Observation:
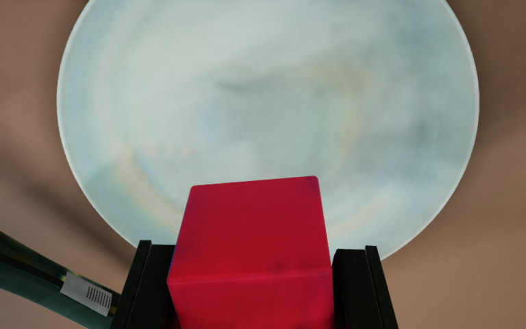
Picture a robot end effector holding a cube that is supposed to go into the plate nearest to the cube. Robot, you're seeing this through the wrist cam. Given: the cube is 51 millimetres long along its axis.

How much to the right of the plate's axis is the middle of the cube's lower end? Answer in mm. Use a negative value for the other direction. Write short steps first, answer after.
Leading end at [260, 227], plate at [266, 148]
Gap along the axis ≈ 30.0 mm
Pushed straight in, it lands at [261, 185]
Its miss has a component of 3.6 px to the left
Scale that way ≈ 2.19 px/mm
Offset = 3.6 / 2.19 = 1.6 mm
Final answer: -1.6

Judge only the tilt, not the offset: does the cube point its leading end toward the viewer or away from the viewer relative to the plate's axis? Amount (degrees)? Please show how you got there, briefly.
If it were straight, the cube would be seen about 41° from end-on
It's seen about 40° from end-on
Its tail end leans 41 - 40 = 1° toward the viewer, so its leading end points away from the viewer
Final answer: away, 1°

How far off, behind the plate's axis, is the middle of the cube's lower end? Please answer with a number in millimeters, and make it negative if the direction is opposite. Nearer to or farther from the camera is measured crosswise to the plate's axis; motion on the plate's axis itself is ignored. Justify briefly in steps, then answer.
Leading end at [260, 227], plate at [266, 148]
Gap along the axis ≈ 30.0 mm
Pushed straight in, it lands at [261, 185]
Its miss has a component of 37.1 px away from the viewer
Scale that way ≈ 1.83 px/mm
Offset = 37.1 / 1.83 = 20.3 mm
Final answer: 20.3

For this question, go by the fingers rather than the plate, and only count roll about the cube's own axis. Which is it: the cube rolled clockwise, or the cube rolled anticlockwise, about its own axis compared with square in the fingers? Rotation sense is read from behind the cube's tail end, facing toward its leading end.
anticlockwise

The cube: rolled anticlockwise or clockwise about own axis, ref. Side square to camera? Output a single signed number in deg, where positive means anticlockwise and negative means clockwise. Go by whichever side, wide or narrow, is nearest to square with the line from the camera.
8
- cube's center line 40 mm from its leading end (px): [257, 304]
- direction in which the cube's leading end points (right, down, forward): [0.02, -0.53, 0.85]
